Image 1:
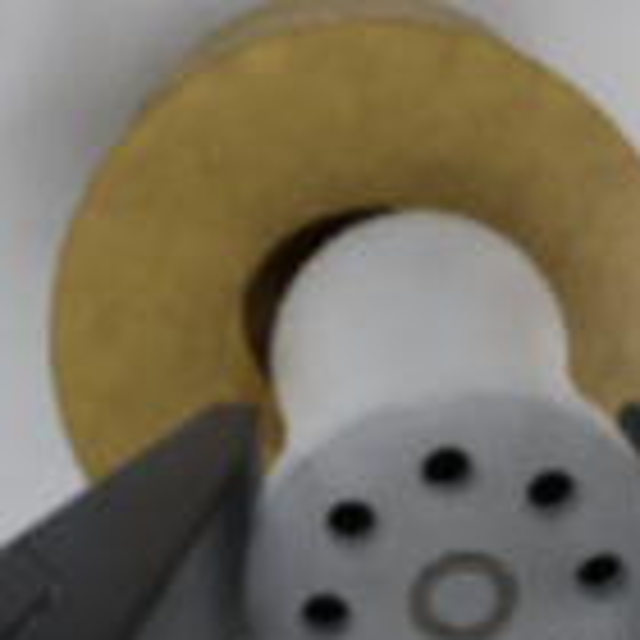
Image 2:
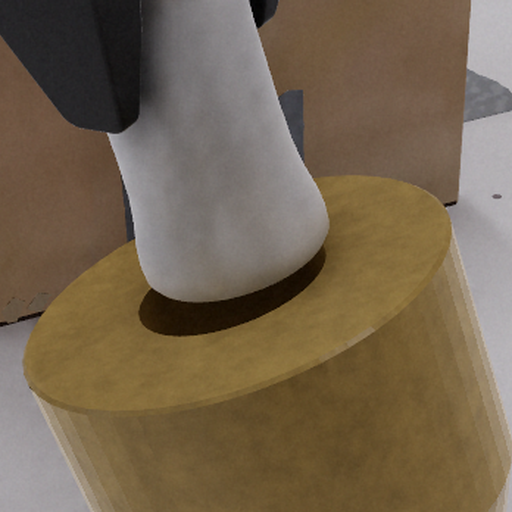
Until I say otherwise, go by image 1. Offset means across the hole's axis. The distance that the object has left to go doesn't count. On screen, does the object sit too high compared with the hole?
Yes

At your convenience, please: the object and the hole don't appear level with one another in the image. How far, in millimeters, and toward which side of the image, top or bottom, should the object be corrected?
Toward the bottom, 0.8 mm

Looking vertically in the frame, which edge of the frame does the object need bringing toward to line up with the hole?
The bottom edge

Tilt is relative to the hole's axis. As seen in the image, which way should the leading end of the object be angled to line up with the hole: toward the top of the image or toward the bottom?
bottom

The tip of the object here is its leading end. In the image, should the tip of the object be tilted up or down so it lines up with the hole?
down

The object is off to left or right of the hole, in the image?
Right

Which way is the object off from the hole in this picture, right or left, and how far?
Right, 4.5 mm
